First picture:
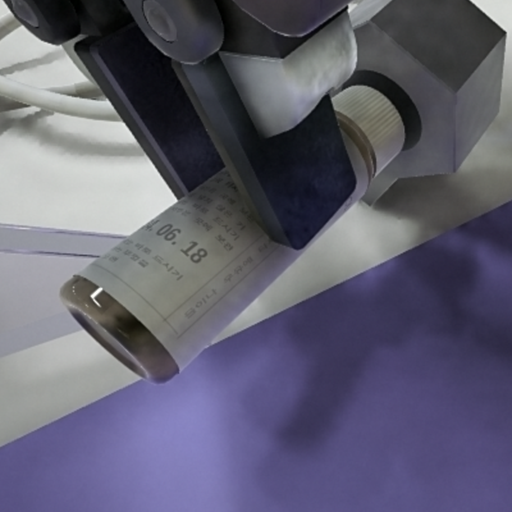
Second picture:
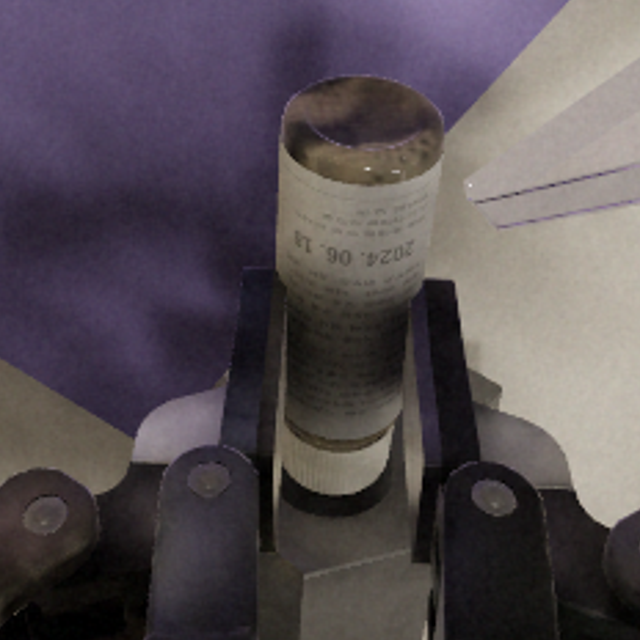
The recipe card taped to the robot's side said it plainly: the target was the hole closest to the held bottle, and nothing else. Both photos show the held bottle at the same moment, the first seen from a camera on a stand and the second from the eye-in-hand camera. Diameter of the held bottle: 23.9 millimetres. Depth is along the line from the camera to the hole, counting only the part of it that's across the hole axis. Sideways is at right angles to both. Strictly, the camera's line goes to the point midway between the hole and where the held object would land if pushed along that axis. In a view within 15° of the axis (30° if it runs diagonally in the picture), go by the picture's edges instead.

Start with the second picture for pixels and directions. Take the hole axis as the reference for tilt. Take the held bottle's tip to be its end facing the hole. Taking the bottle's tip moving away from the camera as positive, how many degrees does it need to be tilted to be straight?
-7°
